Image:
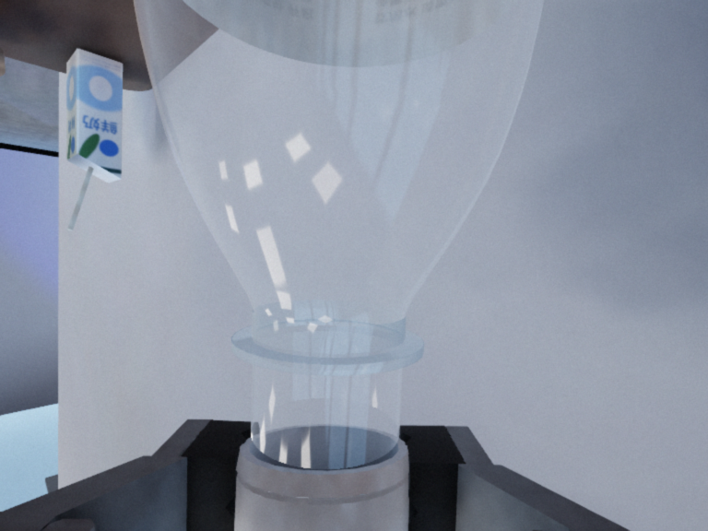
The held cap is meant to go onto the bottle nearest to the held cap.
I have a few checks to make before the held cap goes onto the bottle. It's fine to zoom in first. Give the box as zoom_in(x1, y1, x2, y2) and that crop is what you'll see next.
zoom_in(140, 161, 510, 531)
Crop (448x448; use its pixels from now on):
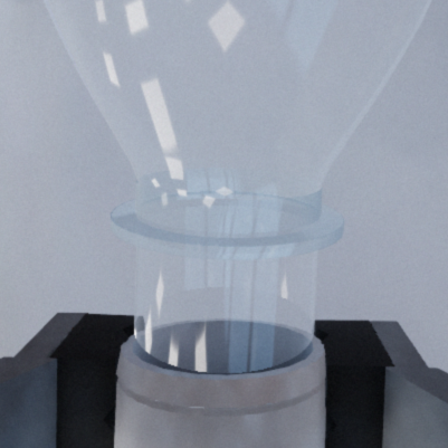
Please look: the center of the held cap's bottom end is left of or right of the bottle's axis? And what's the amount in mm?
left, 0.1 mm
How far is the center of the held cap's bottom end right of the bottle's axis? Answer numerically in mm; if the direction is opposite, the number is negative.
-0.1
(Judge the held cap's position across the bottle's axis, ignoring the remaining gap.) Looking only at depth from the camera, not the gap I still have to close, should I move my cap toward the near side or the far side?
Toward the near side.
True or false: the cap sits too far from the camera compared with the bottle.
True
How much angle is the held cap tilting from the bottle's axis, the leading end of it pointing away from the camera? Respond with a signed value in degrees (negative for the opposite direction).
+13
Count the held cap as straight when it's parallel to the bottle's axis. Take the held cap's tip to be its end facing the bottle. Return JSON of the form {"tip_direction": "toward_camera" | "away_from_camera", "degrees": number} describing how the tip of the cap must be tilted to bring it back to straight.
{"tip_direction": "toward_camera", "degrees": 13}
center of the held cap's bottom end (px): [224, 342]
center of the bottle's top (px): [229, 224]
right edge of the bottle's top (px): [339, 227]
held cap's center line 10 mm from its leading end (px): [222, 413]
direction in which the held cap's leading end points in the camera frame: [0.02, -0.98, 0.17]
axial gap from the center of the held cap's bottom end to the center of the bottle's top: 19.1 mm
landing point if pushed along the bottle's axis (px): [228, 220]
